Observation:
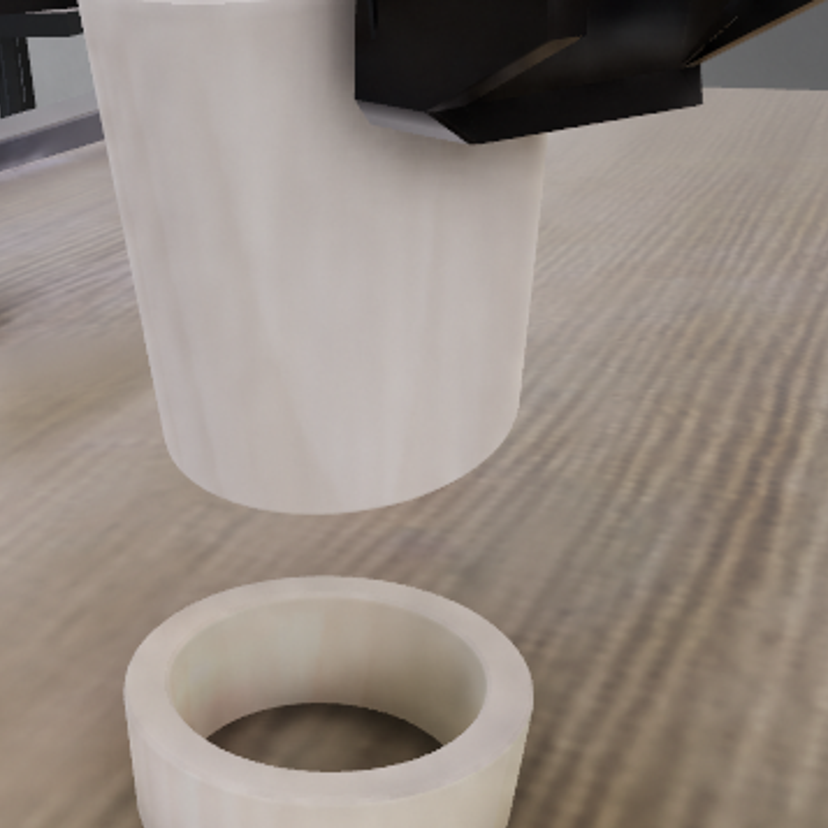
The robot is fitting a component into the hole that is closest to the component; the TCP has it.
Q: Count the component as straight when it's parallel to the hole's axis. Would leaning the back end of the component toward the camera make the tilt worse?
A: Yes
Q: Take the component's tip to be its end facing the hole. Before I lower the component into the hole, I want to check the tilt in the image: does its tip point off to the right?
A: Yes
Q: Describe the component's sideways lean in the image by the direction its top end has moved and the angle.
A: Left, 5°
